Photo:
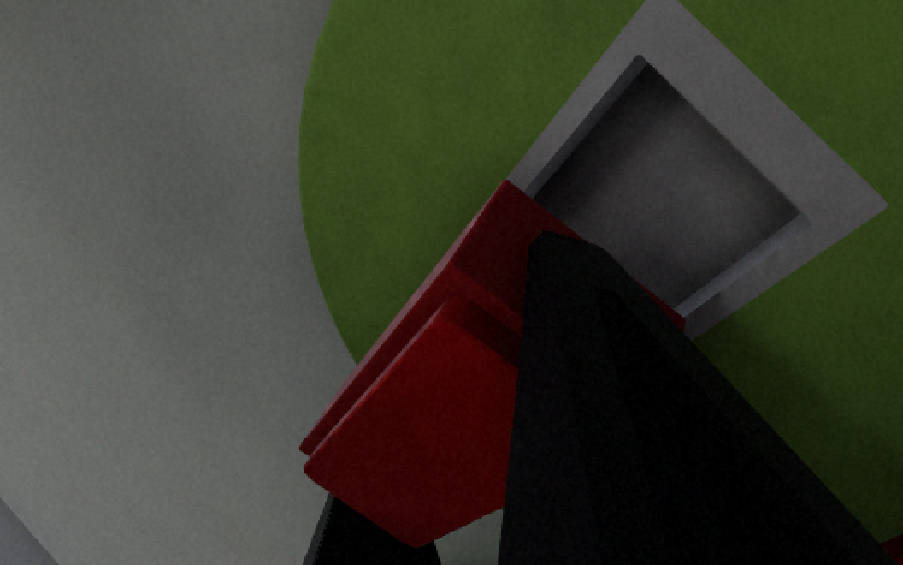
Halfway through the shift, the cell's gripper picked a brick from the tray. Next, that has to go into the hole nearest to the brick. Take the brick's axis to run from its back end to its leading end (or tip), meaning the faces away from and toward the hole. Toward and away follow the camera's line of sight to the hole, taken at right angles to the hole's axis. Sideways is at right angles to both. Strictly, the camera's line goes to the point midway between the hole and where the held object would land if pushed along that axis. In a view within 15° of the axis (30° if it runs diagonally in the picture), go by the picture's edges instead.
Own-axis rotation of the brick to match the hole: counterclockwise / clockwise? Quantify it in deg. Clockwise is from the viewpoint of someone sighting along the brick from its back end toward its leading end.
Counterclockwise, 1°
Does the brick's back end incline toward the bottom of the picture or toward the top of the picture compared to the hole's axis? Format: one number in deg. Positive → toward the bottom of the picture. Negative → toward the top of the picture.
14
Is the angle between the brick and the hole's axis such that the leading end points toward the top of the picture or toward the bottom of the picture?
Up
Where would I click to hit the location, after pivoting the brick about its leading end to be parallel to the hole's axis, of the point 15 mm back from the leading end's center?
[433, 400]
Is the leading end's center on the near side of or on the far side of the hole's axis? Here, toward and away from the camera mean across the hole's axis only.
Far side
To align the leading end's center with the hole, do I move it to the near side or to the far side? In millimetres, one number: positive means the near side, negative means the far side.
15
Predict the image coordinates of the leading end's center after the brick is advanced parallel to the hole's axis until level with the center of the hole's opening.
[514, 323]
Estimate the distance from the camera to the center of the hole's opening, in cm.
10.7 cm
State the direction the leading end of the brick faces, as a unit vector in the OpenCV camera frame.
[0.40, -0.67, 0.63]
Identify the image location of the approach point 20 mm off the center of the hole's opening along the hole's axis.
[519, 332]
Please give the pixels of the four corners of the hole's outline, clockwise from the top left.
[638, 53], [813, 223], [528, 430], [420, 316]
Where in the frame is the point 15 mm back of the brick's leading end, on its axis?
[447, 419]
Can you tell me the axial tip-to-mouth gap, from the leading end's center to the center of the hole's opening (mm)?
13 mm
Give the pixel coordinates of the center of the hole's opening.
[572, 280]
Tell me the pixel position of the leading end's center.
[481, 355]
